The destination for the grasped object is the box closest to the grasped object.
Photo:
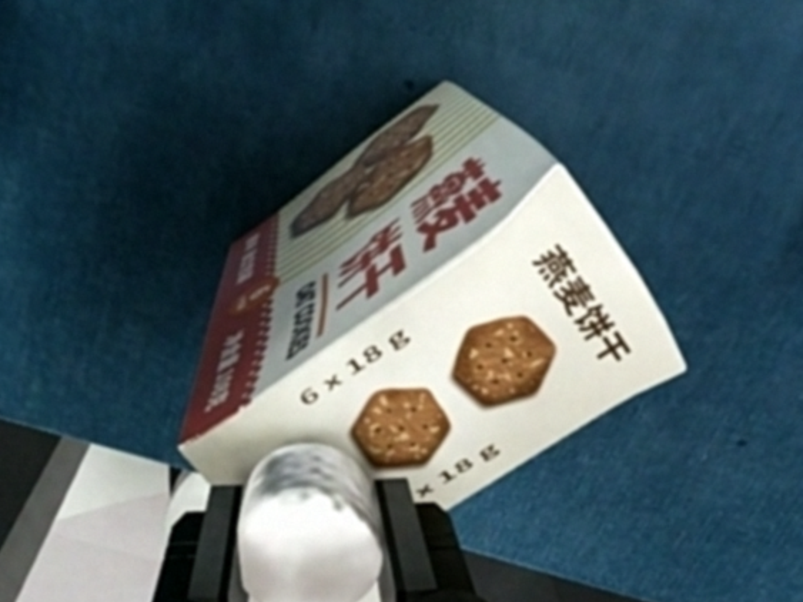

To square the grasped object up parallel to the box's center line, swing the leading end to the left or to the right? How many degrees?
Left, 1°
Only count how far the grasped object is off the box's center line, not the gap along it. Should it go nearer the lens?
Yes
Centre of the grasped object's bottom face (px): (308, 494)
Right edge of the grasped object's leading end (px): (370, 492)
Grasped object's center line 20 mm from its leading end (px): (305, 557)
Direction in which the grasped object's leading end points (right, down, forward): [0.06, -0.43, 0.90]
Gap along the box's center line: 7 mm
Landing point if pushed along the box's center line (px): (308, 475)
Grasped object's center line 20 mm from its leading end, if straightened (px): (307, 557)
